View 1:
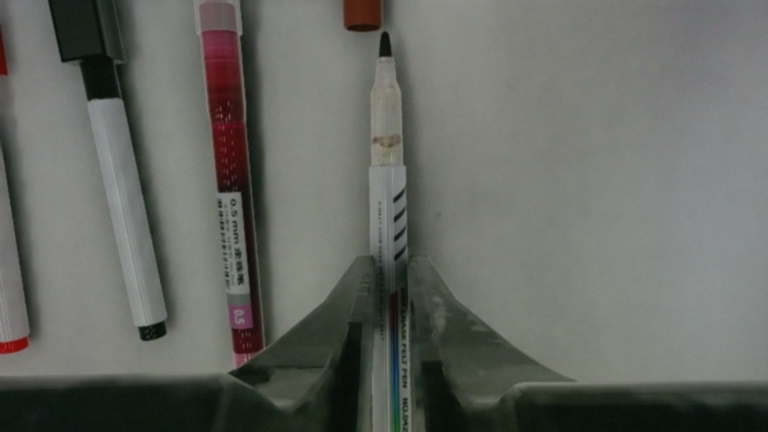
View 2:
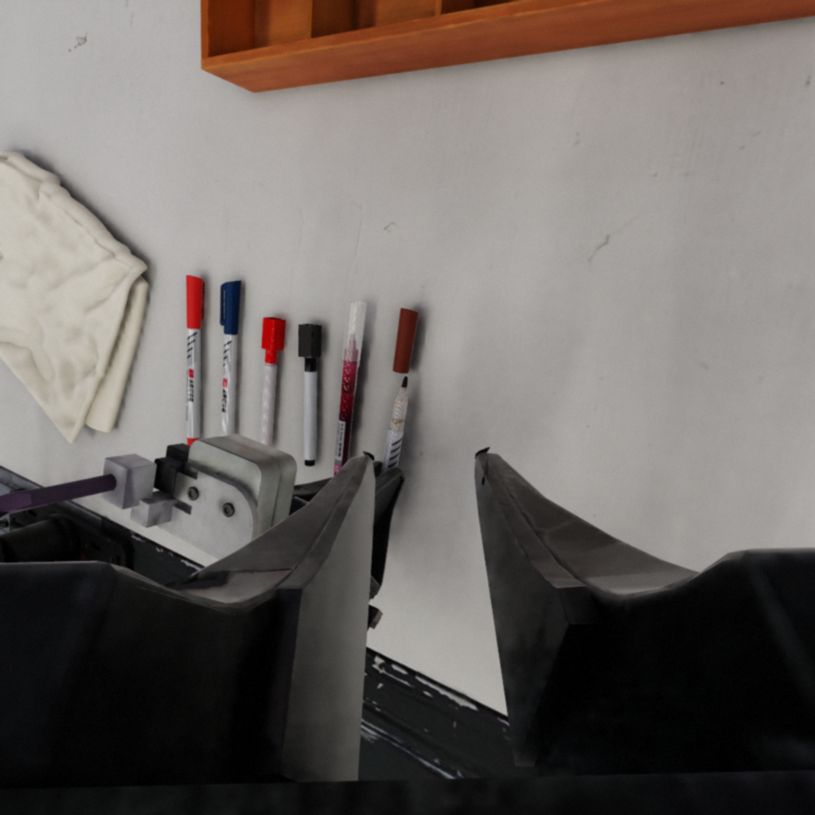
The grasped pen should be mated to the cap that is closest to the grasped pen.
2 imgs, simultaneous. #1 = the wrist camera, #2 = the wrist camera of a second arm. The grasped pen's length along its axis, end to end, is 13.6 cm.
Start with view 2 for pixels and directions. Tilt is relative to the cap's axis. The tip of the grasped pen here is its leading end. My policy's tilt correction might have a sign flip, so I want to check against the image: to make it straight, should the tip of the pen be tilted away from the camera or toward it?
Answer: The tip should be tilted toward the camera.
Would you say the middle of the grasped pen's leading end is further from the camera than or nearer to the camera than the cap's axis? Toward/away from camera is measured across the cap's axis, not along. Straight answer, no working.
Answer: Nearer
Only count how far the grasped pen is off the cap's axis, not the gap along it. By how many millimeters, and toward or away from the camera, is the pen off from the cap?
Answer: 5 mm toward the camera.
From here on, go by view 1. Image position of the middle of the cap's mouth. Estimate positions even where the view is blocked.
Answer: (363, 28)
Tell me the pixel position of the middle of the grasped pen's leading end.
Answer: (385, 31)
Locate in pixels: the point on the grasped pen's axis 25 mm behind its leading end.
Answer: (386, 124)
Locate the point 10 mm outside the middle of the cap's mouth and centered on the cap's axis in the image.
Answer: (364, 65)
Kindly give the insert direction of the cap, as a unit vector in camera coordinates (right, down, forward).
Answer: [-0.02, -0.99, -0.14]
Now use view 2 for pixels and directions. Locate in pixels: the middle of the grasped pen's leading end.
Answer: (406, 376)
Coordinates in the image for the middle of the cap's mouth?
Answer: (400, 371)
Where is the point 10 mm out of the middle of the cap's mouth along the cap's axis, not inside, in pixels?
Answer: (398, 386)
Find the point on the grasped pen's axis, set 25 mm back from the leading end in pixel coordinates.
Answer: (399, 413)
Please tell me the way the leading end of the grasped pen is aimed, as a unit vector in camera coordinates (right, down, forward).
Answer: [0.18, -0.96, -0.21]
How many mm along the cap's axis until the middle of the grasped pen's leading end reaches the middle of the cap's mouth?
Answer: 2 mm
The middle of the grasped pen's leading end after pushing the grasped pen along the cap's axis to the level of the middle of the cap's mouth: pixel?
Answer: (406, 374)
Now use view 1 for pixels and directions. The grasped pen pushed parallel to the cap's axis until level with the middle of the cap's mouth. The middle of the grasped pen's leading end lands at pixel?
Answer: (384, 25)
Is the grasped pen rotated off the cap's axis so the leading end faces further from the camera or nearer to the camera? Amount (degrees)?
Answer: Further, 4.2°
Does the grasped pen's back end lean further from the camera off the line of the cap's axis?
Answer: No
